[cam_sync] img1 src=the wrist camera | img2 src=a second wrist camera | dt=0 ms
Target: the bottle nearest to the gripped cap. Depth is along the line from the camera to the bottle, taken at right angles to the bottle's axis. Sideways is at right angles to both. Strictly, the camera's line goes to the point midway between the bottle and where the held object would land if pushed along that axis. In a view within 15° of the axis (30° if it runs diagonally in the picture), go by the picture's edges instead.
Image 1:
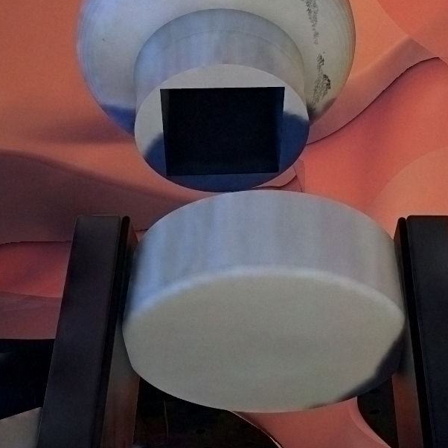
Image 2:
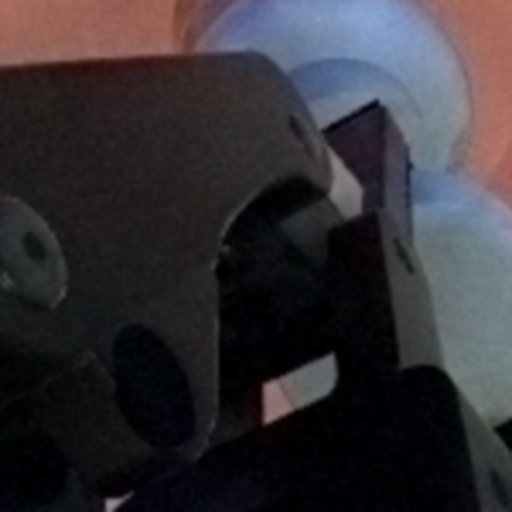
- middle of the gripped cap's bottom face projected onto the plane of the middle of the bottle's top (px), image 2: (366, 205)
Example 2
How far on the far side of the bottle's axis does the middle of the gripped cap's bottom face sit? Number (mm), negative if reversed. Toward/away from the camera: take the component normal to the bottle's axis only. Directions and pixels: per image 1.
0.1
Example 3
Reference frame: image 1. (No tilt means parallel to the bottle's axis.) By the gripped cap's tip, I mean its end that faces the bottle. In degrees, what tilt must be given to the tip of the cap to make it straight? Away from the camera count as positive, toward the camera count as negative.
+2°
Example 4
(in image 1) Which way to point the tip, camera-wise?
Away from the camera.
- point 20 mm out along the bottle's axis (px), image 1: (226, 219)
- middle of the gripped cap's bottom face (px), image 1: (267, 276)
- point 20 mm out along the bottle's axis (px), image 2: (371, 233)
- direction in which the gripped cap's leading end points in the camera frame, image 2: [-0.09, -0.39, 0.92]
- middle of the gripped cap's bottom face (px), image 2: (404, 297)
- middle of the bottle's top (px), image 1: (223, 133)
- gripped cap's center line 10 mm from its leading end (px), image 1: (266, 337)
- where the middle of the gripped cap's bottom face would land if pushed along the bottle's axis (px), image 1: (254, 132)
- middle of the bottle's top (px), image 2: (350, 180)
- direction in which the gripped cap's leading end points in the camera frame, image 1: [-0.01, -0.71, 0.71]
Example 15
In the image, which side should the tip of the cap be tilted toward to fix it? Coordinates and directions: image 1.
Left
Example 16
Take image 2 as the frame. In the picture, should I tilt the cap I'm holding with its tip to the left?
Yes
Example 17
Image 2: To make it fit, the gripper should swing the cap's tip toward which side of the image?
Left
